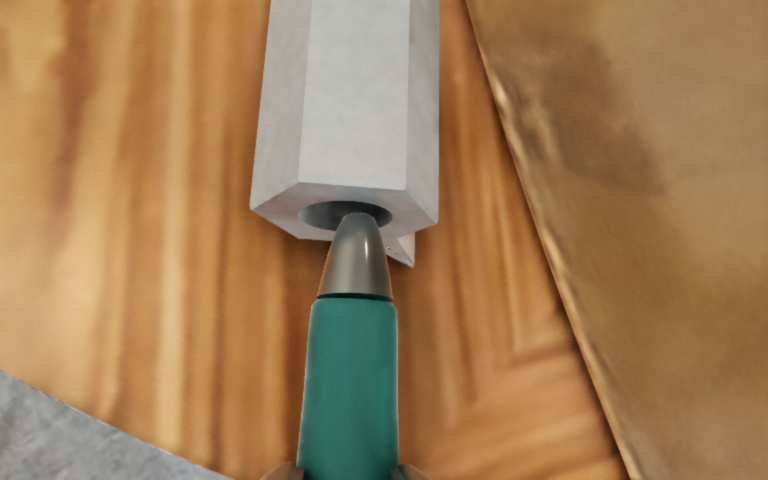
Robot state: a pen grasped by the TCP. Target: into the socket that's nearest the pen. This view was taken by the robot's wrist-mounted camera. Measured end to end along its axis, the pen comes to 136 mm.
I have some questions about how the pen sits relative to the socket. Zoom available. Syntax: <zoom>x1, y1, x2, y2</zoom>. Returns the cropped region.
<zoom>50, 30, 500, 480</zoom>
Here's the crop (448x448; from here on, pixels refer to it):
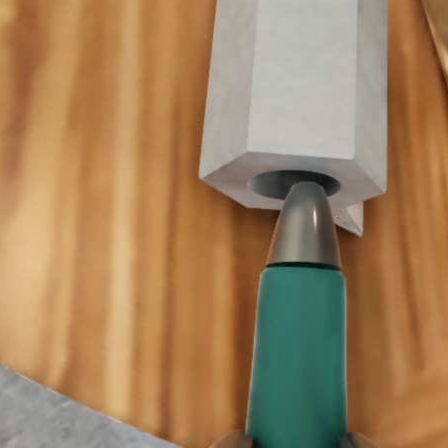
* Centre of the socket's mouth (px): (294, 186)
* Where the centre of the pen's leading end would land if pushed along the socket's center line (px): (308, 175)
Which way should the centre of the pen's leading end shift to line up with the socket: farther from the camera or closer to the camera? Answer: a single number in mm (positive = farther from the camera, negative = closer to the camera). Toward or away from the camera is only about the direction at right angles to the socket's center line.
4
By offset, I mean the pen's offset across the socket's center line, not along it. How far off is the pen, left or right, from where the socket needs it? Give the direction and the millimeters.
2 mm right
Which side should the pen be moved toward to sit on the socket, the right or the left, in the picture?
left
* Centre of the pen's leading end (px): (307, 184)
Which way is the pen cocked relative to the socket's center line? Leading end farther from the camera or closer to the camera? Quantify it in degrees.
Closer, 4 degrees
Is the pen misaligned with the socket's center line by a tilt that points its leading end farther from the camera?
No
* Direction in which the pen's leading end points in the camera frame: [0.03, -0.97, 0.25]
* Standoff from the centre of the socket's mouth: 1 mm
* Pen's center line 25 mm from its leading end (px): (297, 402)
